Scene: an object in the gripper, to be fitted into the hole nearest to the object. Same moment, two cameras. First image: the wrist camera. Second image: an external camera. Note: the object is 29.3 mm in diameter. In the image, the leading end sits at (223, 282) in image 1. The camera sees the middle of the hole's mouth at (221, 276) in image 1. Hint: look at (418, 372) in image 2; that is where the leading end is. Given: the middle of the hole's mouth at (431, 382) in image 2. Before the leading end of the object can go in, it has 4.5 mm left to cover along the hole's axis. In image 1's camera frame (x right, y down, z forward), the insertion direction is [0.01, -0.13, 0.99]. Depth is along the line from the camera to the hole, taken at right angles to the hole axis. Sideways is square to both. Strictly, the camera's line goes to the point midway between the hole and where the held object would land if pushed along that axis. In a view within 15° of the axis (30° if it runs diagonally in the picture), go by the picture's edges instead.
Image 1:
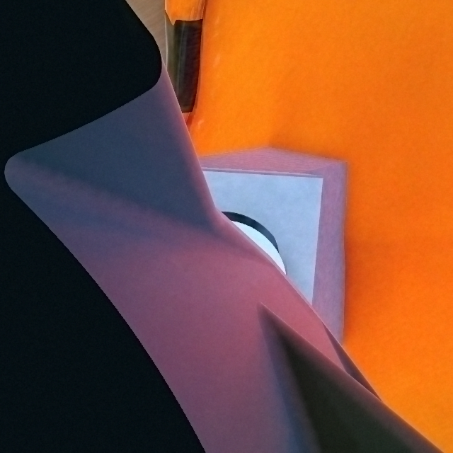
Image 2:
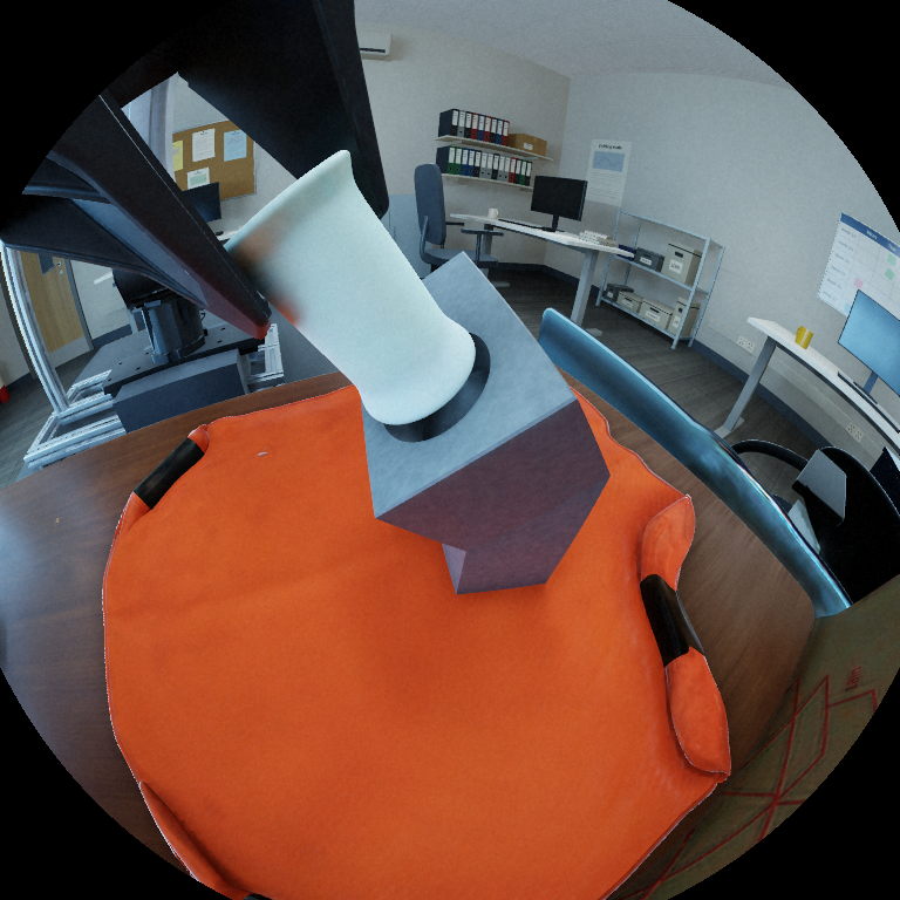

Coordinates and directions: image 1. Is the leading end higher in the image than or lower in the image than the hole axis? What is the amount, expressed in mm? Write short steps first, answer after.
Leading end at (223, 282), hole at (221, 276)
Gap along the axis ≈ 4.5 mm
Pushed straight in, it lands at (223, 277)
Its miss has a component of 1.0 px toward the bottom of the picture
Scale that way ≈ 4.02 px/mm
Offset = 1.0 / 4.02 = 0.2 mm
Answer: 0.2 mm lower
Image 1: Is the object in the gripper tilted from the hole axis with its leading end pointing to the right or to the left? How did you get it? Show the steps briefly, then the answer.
Leading end at (223, 282)
10 mm back along its center line: (217, 293)
If it were straight, that would be at (222, 294)
The difference has a component of 5.5 px to the left
At about 4.72 px/mm, that's 5.5 / 4.72 = 1.2 mm
Its tail end leans asin(1.2 / 10) = 7° that way, so its leading end points to the right
Answer: Right
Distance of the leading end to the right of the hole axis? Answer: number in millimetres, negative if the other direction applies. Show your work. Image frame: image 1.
Leading end at (223, 282), hole at (221, 276)
Gap along the axis ≈ 4.5 mm
Pushed straight in, it lands at (223, 277)
Its miss has a component of 1.9 px to the right
Scale that way ≈ 4.12 px/mm
Offset = 1.9 / 4.12 = 0.5 mm
Answer: 0.5
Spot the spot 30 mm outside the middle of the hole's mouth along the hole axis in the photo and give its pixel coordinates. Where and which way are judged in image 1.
(218, 316)
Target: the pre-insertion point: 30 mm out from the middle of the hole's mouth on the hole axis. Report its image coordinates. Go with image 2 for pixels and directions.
(341, 300)
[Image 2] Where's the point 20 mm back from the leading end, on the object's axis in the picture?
(367, 312)
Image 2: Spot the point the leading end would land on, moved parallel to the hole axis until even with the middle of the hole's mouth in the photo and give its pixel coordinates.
(429, 382)
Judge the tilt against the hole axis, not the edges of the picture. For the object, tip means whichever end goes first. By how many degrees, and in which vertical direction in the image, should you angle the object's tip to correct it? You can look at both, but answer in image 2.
6° up
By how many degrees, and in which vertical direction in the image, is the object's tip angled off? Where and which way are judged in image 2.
6° down
